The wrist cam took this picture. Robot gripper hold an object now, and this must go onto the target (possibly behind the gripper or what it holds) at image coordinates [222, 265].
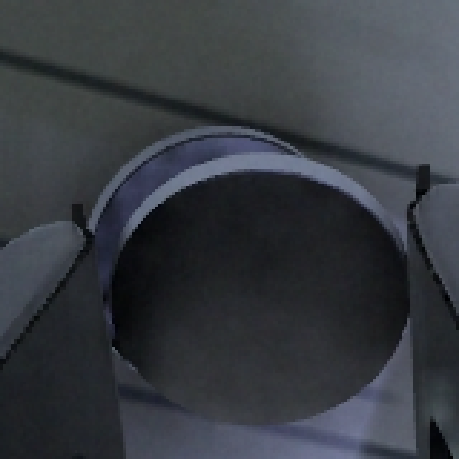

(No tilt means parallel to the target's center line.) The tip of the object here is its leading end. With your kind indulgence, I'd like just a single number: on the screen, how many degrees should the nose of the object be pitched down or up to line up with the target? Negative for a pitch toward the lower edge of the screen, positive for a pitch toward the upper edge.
-15°

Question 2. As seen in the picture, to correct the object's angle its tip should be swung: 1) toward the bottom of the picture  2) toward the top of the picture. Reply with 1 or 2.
1

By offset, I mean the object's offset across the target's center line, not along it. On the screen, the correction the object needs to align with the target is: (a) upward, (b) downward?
(b) downward

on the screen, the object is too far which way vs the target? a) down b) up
b

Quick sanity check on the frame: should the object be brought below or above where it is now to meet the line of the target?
Below

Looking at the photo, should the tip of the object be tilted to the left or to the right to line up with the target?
To the left.

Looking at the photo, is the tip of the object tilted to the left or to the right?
To the right.
